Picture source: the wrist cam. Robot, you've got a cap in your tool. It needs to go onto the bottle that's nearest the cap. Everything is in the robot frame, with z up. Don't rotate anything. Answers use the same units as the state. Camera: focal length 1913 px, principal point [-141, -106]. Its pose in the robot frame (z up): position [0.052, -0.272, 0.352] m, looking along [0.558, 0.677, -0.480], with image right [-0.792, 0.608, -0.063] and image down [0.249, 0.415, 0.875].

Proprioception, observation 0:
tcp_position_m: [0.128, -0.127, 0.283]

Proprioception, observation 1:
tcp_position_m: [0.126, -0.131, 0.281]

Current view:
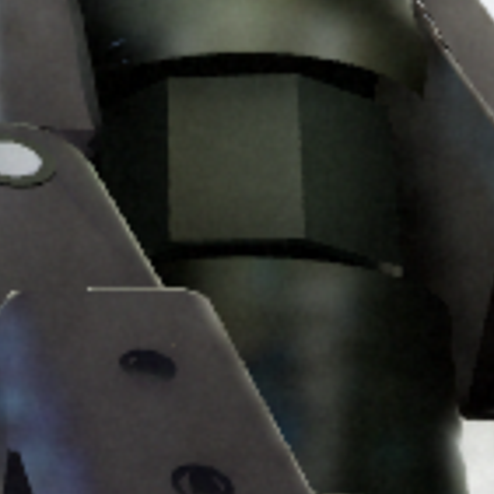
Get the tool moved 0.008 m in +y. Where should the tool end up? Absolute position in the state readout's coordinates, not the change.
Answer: [0.126, -0.123, 0.281]

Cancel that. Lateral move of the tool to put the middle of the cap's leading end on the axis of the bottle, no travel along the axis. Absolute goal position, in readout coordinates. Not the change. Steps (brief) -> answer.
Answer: Now at [0.126, -0.131, 0.281]
Move by [0.001, 0.003, 0.000]
x: 0.126 + 0.001 = 0.127
y: -0.131 + 0.003 = -0.128
z: 0.281 + 0.000 = 0.281
Answer: [0.127, -0.128, 0.281]

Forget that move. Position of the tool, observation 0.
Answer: [0.128, -0.127, 0.283]

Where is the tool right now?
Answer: [0.126, -0.131, 0.281]
